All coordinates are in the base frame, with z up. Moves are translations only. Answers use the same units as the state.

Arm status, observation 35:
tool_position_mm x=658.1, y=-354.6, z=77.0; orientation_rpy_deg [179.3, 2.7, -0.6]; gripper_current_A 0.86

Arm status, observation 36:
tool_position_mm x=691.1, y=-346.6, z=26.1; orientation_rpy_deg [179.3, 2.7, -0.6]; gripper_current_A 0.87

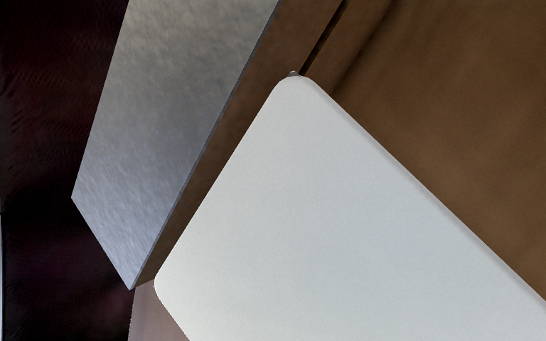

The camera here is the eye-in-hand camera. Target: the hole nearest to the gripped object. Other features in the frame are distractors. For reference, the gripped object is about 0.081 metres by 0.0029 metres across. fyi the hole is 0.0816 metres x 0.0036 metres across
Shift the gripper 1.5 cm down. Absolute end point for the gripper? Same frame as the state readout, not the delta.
x=691.1, y=-346.6, z=11.1
